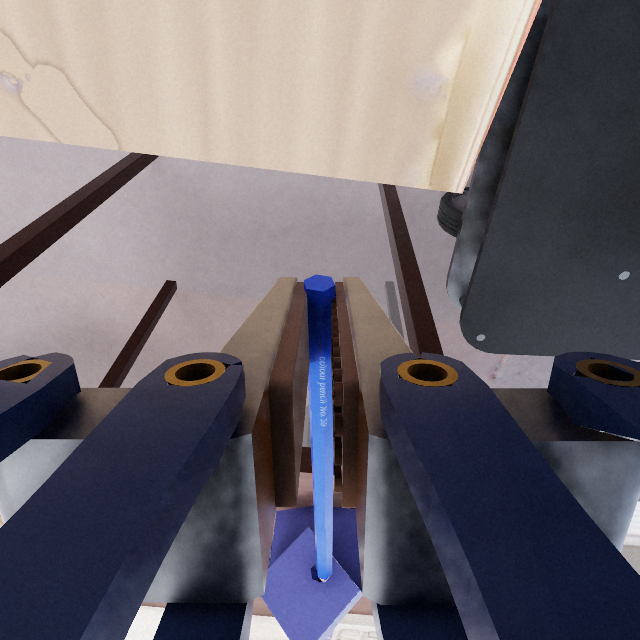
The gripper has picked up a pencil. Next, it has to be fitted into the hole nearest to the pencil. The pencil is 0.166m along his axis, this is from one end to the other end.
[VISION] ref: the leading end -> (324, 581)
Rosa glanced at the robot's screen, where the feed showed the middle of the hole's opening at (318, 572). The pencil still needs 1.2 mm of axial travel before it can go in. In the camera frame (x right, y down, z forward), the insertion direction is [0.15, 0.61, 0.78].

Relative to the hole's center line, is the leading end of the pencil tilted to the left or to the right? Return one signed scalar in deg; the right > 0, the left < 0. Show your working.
Leading end at (324, 581)
50 mm back along its center line: (323, 531)
If it were straight, that would be at (305, 569)
The difference has a component of 16.6 px to the right
At about 2.55 px/mm, that's 16.6 / 2.55 = 6.5 mm
Its back end leans asin(6.5 / 50) = 7° that way, so its leading end points to the left
Answer: -7
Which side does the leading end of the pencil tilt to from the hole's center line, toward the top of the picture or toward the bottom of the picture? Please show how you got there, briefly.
Leading end at (324, 581)
50 mm back along its center line: (323, 531)
If it were straight, that would be at (305, 569)
The difference has a component of 38.9 px toward the top of the picture
At about 2.95 px/mm, that's 38.9 / 2.95 = 13.2 mm
Its back end leans asin(13.2 / 50) = 15° that way, so its leading end points toward the bottom of the picture
Answer: down
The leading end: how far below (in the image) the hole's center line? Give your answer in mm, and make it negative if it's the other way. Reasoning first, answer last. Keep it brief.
Leading end at (324, 581), hole at (318, 572)
Gap along the axis ≈ 1.2 mm
Pushed straight in, it lands at (324, 582)
Its miss has a component of 10.0 px toward the bottom of the picture
Scale that way ≈ 2.47 px/mm
Offset = 10.0 / 2.47 = 4.0 mm
Answer: +4.0
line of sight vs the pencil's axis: 20°
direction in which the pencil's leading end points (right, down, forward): [0.01, 0.80, 0.60]
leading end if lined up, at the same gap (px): (318, 571)
